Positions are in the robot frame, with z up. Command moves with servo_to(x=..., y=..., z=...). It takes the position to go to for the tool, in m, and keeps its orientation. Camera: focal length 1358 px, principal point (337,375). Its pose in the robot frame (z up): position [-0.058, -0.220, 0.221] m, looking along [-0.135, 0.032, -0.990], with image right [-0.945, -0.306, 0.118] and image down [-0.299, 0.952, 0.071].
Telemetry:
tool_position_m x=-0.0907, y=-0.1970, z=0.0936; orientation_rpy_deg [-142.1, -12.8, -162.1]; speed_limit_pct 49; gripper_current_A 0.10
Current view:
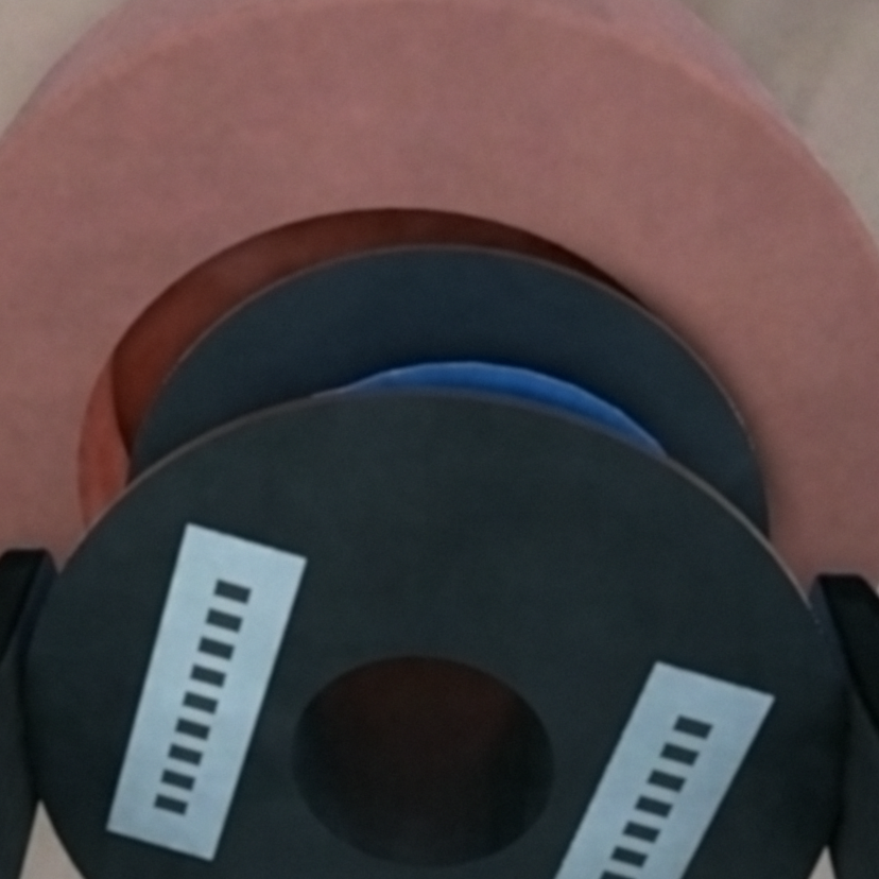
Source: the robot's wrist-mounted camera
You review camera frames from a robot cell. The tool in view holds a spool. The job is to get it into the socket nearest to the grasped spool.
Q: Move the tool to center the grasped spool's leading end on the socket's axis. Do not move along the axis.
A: servo_to(x=-0.0852, y=-0.1975, z=0.0939)
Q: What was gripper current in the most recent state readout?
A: 0.10 A
